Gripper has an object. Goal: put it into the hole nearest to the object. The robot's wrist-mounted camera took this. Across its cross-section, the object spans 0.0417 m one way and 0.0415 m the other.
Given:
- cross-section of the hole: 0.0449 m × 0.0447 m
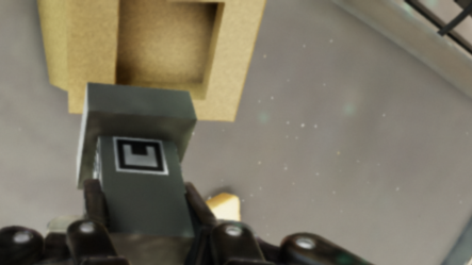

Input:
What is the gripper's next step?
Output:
Swing the object's back end 7° left and 6° closer to the camera, pivoting on its leading end. Roll it 7° counterclockwise, as seen from its back end. Move the object 15 mm right and 17 mm closer to the camera. Then guide it straight in.
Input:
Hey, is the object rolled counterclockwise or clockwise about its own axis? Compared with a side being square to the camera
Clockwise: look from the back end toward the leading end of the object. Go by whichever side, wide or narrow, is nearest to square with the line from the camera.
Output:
clockwise
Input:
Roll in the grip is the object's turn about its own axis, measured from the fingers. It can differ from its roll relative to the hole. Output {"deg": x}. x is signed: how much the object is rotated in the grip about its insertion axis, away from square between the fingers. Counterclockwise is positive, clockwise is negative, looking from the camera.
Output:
{"deg": -3}
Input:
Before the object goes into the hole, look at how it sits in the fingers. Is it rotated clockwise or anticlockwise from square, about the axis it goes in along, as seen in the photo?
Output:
It's rotated clockwise from square.
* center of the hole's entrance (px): (164, 53)
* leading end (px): (128, 128)
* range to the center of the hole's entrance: 22.2 cm
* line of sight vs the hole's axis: 23°
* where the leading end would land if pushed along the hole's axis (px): (131, 89)
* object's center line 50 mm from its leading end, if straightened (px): (123, 205)
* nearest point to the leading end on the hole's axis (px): (165, 90)
